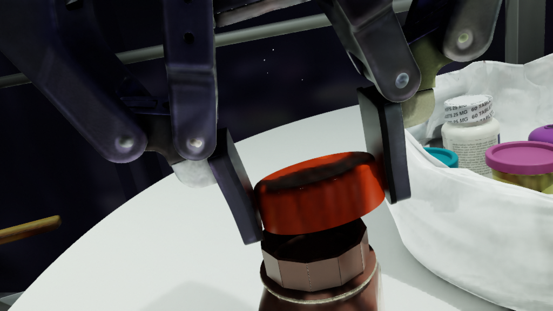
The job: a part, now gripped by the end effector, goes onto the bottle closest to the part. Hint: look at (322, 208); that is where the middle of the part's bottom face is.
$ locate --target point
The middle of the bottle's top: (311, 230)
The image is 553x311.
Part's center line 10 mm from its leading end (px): (315, 181)
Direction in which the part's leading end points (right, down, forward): [0.28, 0.95, 0.15]
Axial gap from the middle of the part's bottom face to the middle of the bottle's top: 6.6 mm
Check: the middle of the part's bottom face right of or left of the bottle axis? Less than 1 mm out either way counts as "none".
Right
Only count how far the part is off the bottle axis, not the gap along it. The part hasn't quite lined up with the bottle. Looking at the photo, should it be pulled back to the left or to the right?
It should be pulled back to the left.
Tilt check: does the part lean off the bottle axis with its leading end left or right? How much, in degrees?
Right, 6 degrees
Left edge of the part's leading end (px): (263, 223)
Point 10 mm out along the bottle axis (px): (307, 205)
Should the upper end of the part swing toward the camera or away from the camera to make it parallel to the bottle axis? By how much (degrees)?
Toward, 9 degrees
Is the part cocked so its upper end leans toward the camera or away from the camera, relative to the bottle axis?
Away
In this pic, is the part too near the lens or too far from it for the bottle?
Too far
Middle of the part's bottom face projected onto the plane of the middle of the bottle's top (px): (325, 224)
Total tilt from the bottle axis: 10 degrees
